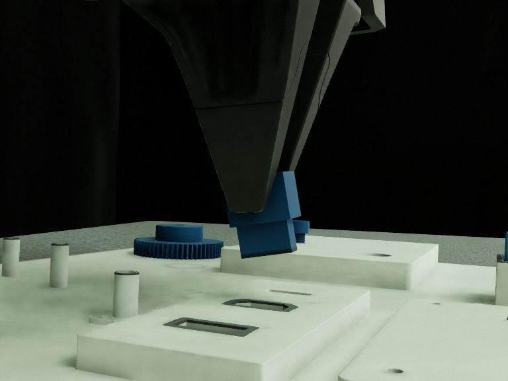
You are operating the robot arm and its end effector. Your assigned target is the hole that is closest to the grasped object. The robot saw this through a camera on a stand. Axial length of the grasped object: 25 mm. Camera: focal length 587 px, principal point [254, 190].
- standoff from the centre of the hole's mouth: 16.7 mm

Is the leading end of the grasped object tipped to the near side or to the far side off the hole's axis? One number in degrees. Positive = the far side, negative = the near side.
-0.1

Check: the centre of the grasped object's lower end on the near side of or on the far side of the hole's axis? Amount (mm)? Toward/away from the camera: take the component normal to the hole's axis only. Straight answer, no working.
0.3 mm to the near side
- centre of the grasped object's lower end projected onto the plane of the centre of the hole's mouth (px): [268, 305]
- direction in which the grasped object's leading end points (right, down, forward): [0.16, 0.99, -0.01]
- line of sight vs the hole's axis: 79.4 degrees
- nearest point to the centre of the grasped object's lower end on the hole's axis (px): [263, 253]

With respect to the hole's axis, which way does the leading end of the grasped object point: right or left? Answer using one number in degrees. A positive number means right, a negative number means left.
11.6

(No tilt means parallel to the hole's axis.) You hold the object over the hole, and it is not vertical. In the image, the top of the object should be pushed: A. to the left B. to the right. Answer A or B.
B

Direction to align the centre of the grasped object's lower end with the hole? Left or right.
left

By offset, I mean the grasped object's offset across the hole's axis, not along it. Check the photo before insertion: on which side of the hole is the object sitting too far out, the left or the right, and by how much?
The right, 2.4 mm
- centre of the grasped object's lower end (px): [270, 253]
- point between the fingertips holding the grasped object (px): [258, 210]
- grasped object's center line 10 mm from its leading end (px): [266, 223]
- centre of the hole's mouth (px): [261, 304]
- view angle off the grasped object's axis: 84.4 degrees
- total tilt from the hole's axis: 11.6 degrees
